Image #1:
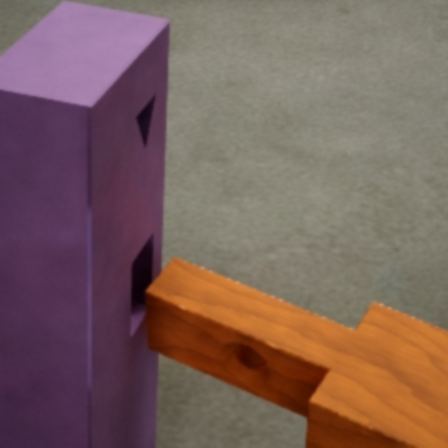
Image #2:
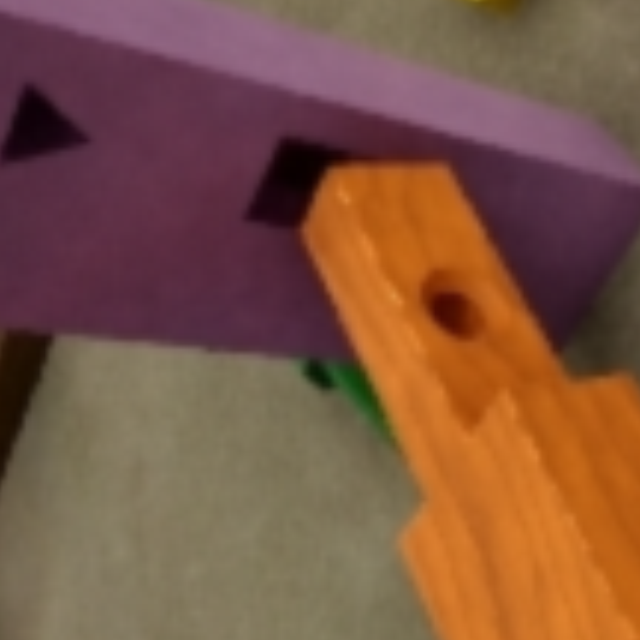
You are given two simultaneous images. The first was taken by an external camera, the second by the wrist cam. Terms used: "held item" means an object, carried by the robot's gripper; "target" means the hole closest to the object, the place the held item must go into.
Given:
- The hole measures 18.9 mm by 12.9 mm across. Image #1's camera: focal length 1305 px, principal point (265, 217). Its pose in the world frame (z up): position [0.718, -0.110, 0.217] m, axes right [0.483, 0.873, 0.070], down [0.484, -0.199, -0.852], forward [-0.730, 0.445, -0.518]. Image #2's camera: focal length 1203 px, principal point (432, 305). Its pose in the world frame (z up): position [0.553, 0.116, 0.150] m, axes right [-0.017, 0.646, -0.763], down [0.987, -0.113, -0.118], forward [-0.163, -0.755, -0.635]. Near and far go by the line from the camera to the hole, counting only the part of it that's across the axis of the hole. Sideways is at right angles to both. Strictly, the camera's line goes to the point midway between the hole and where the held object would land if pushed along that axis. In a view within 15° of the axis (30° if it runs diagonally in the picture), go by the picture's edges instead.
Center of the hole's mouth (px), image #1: (142, 285)
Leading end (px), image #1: (160, 302)
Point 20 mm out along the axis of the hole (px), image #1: (233, 305)
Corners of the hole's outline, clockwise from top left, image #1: (153, 231), (151, 305), (130, 338), (131, 263)
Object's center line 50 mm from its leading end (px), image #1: (374, 392)
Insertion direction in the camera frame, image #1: [-0.96, -0.20, 0.19]
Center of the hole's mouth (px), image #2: (323, 191)
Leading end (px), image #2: (373, 196)
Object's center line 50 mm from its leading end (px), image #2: (539, 517)
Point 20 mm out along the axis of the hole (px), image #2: (386, 282)
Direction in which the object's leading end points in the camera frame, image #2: [-0.40, -0.76, 0.52]
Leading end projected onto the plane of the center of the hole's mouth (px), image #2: (363, 182)
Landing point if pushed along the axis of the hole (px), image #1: (145, 299)
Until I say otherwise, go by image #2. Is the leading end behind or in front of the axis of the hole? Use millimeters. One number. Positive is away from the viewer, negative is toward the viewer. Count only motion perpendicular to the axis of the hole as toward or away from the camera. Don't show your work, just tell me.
3.0
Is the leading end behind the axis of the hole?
Yes
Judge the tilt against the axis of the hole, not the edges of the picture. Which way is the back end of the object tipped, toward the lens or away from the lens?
Away from the lens
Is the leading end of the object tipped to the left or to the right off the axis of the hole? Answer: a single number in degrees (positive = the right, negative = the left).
7
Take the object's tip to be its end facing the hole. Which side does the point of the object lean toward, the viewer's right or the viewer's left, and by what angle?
The viewer's right, 7°
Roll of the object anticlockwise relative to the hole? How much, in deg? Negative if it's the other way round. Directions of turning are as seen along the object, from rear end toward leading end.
12
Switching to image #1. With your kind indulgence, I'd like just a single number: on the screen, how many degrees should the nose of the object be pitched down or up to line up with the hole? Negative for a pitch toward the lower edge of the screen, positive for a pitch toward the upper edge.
-10°
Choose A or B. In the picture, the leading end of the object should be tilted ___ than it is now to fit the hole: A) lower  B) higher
A
